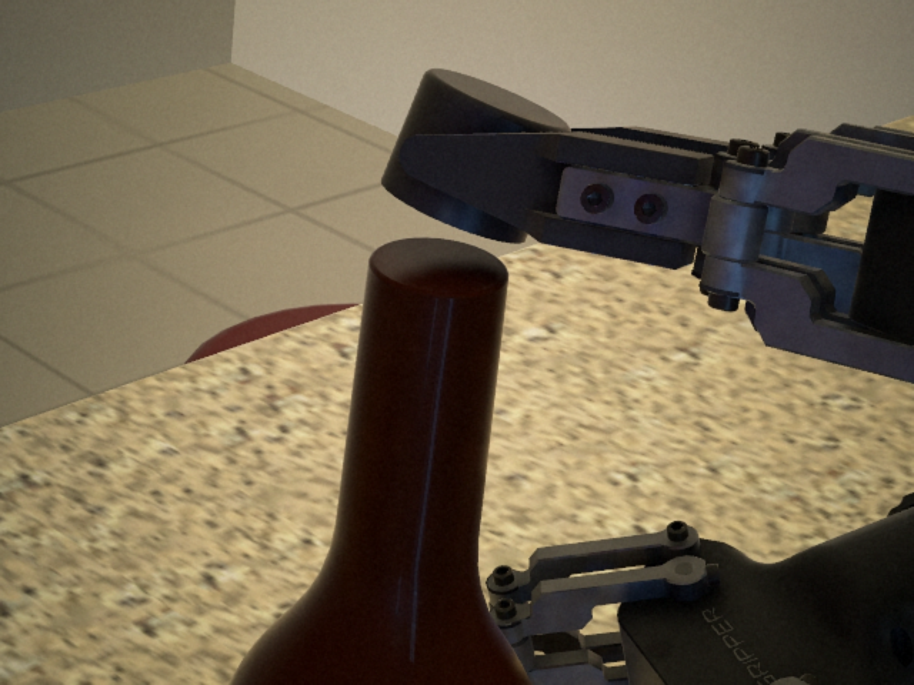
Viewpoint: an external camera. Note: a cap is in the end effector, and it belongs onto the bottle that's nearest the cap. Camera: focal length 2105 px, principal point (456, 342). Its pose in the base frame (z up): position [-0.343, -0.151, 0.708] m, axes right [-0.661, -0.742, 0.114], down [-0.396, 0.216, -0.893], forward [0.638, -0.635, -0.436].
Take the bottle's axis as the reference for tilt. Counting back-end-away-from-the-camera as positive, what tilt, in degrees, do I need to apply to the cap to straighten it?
-10.5 degrees

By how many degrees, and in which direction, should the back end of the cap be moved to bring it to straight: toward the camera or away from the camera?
10.5°, toward the camera

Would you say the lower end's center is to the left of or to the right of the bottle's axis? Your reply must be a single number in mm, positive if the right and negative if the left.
1.5

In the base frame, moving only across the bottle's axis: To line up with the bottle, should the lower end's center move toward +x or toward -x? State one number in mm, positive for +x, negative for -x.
-1.6

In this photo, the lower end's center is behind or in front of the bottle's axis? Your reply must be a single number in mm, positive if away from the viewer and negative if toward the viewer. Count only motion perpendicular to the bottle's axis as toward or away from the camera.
3.8

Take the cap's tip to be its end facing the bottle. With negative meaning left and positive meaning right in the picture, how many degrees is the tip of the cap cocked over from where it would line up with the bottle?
-15.3°

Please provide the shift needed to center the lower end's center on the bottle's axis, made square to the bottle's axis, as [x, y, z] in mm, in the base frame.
[-1.6, 3.7, 0.0]

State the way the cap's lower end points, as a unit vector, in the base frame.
[0.06, 0.31, -0.95]

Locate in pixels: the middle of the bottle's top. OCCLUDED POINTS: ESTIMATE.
(439, 264)

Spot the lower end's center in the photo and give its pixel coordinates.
(453, 209)

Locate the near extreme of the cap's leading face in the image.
(455, 227)

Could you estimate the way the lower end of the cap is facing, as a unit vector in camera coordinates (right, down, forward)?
[-0.38, 0.89, 0.25]

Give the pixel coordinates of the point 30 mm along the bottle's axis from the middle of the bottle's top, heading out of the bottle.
(456, 122)

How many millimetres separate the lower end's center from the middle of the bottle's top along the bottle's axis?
10.4 mm

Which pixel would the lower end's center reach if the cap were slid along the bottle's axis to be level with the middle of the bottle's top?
(447, 257)
